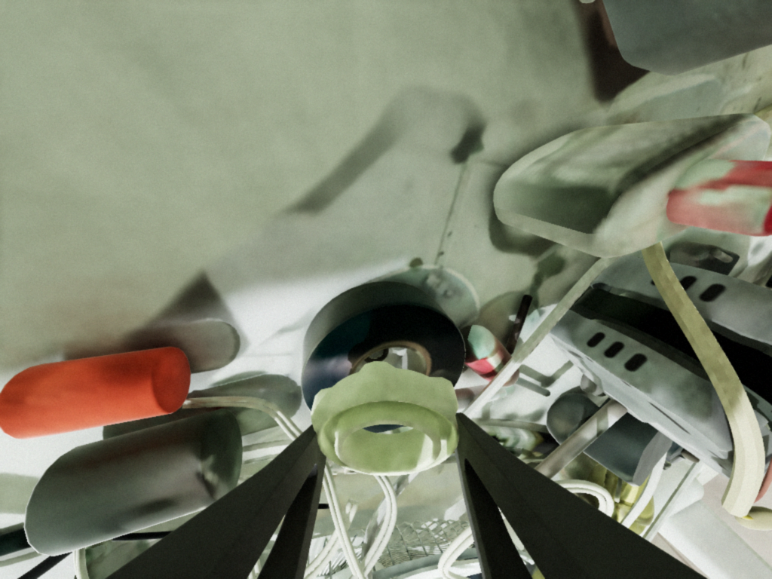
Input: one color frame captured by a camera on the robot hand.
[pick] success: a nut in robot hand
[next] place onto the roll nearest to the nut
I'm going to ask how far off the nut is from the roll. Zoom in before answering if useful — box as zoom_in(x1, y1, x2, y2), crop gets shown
zoom_in(250, 180, 600, 530)
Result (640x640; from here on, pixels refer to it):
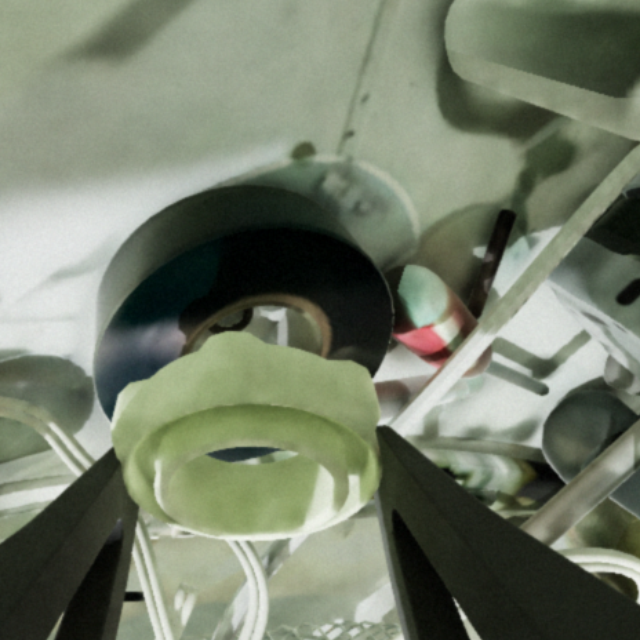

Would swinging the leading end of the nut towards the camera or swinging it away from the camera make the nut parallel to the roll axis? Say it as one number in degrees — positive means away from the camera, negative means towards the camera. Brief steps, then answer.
Leading end at (251, 422)
10 mm back along its center line: (251, 471)
If it were straight, that would be at (264, 467)
The difference has a component of 1.0 px away from the camera
At about 3.19 px/mm, that's 1.0 / 3.19 = 0.3 mm
Its back end leans asin(0.3 / 10) = 2° that way, so its leading end points towards the camera
So: +2

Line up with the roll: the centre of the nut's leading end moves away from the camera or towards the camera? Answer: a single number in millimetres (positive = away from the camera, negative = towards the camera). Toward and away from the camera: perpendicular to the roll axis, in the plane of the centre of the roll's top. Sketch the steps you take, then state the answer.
Leading end at (251, 422), roll at (254, 360)
Gap along the axis ≈ 20.3 mm
Pushed straight on, it lands at (230, 352)
Its miss has a component of 16.3 px towards the camera
Scale that way ≈ 2.91 px/mm
Offset = 16.3 / 2.91 = 5.6 mm
So: +5.6

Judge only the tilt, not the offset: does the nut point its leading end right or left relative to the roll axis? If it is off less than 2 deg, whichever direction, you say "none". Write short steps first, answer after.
Leading end at (251, 422)
10 mm back along its center line: (251, 471)
If it were straight, that would be at (264, 467)
The difference has a component of 13.9 px left
At about 5.36 px/mm, that's 13.9 / 5.36 = 2.6 mm
Its back end leans asin(2.6 / 10) = 15° that way, so its leading end points right
So: right
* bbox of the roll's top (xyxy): [93, 226, 394, 464]
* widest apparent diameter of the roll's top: 314 px
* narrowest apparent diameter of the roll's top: 224 px
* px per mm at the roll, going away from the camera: 2.8
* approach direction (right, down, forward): [-0.25, -0.44, 0.86]
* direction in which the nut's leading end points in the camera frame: [0.00, -0.53, 0.85]
